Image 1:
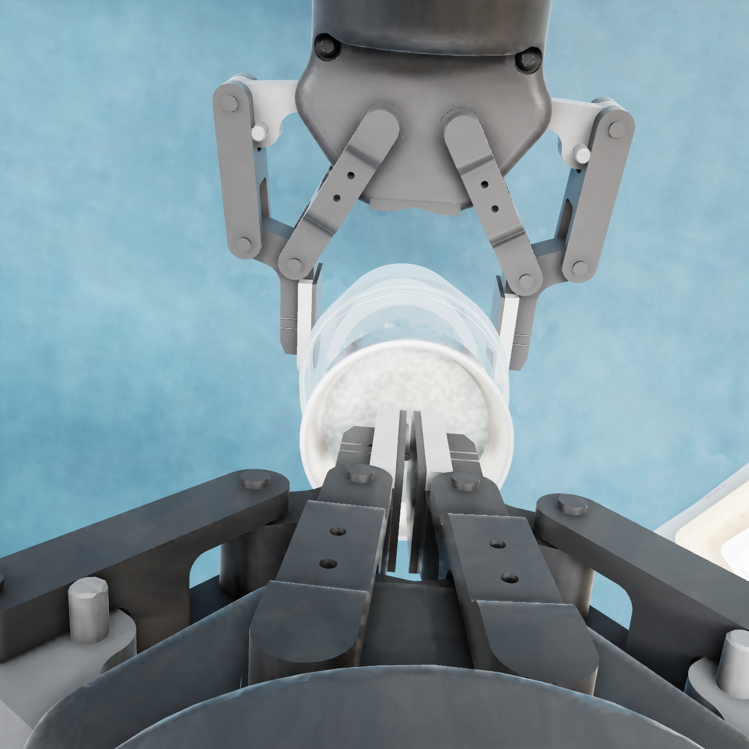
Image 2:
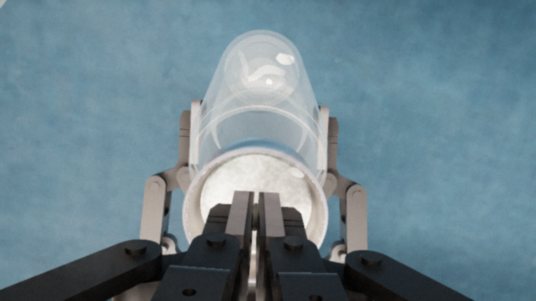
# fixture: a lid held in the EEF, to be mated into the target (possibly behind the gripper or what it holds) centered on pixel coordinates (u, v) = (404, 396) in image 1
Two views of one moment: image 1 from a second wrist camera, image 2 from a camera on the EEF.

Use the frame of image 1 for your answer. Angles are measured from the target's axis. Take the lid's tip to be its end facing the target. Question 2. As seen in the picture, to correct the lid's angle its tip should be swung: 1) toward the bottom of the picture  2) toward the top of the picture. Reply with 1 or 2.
1
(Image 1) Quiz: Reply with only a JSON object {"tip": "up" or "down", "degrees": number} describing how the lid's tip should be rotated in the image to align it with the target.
{"tip": "down", "degrees": 8}
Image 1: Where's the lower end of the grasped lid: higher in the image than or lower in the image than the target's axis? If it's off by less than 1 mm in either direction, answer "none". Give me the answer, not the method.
none
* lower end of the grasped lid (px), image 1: [405, 414]
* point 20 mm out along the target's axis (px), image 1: [404, 409]
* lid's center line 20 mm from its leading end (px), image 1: [406, 441]
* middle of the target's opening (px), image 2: [258, 168]
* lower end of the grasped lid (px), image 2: [256, 195]
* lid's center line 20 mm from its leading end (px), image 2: [255, 216]
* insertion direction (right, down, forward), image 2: [0.00, -0.40, 0.92]
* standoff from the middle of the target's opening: 25.2 mm
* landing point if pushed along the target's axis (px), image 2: [257, 167]
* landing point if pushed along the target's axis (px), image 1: [404, 396]
